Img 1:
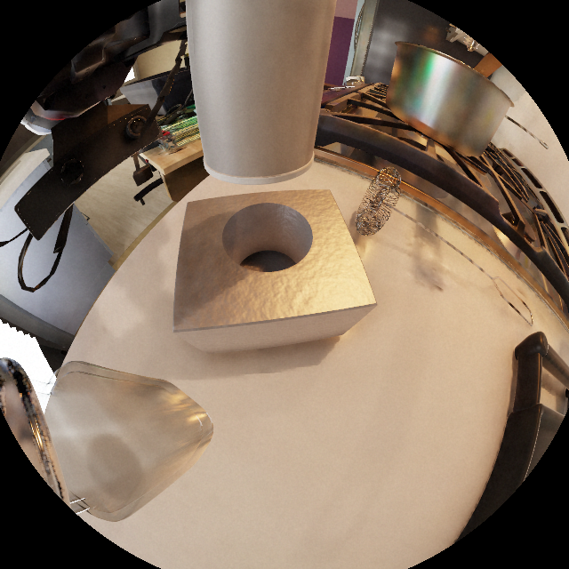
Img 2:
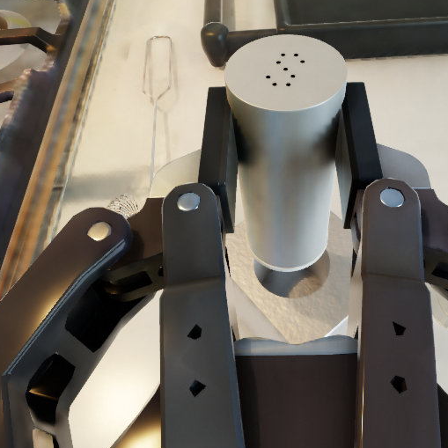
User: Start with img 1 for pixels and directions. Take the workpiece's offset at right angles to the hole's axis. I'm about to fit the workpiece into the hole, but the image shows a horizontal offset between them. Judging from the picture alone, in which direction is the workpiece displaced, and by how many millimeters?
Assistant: Left, 2.5 mm.
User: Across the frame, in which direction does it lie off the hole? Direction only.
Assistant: left
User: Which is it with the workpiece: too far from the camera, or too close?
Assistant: Too far from the camera, 5.0 mm.
